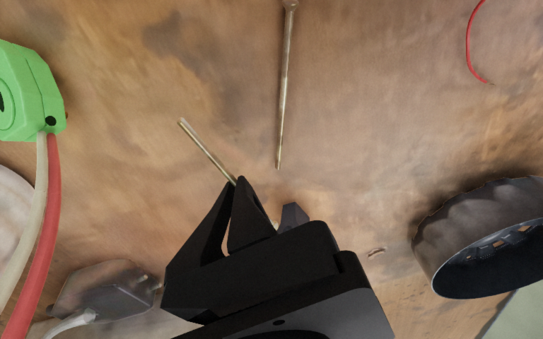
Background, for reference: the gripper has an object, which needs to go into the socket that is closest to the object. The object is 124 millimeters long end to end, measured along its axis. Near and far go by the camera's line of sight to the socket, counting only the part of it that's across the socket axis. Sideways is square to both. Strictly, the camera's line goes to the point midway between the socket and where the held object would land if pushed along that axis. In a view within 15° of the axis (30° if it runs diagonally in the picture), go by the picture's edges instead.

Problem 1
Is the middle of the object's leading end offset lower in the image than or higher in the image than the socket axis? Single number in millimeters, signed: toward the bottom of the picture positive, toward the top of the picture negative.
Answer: 4.6
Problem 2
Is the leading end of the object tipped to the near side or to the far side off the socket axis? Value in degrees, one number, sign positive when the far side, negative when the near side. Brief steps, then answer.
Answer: If it were straight, the object would be seen about 44° from end-on
It's seen about 34° from end-on
Its back end leans 44 - 34 = 10° to the near side, so its leading end points to the far side
Final answer: 10
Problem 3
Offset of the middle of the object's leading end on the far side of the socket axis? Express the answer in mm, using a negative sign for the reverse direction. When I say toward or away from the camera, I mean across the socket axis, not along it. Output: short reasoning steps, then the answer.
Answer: Leading end at (274, 226), socket at (287, 231)
Gap along the axis ≈ 10.5 mm
Pushed straight in, it lands at (280, 232)
Its miss has a component of 3.9 px to the far side
Scale that way ≈ 0.91 px/mm
Offset = 3.9 / 0.91 = 4.3 mm
Final answer: 4.3
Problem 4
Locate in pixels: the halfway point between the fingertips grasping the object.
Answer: (239, 184)
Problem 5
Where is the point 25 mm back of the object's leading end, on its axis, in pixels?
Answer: (261, 212)
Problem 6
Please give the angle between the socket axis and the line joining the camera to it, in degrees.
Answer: 42
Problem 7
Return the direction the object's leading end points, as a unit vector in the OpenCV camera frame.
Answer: [0.38, 0.57, 0.73]
